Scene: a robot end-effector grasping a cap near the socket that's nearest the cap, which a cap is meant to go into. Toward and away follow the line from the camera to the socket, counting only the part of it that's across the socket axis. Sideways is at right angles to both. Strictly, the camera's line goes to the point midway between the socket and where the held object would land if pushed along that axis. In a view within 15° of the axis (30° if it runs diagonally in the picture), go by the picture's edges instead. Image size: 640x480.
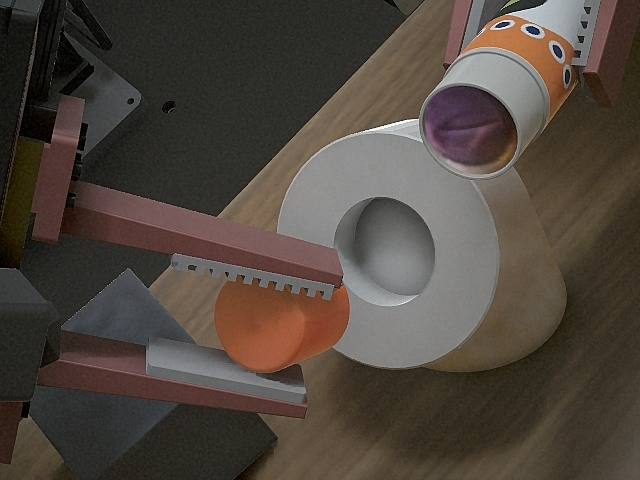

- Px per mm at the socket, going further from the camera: 3.2
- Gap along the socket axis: 38.9 mm
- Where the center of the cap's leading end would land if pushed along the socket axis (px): (364, 275)
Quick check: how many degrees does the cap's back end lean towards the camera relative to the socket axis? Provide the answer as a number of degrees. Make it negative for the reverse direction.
-3
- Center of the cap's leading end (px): (304, 303)
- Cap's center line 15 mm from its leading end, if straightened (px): (278, 315)
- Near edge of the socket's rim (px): (430, 230)
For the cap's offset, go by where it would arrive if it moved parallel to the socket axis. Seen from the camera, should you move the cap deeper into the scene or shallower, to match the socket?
Shallower
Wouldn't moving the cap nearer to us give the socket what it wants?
Yes
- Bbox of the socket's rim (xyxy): [333, 197, 435, 306]
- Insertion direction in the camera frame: [0.43, -0.17, 0.88]
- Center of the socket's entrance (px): (383, 251)
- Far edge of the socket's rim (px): (338, 272)
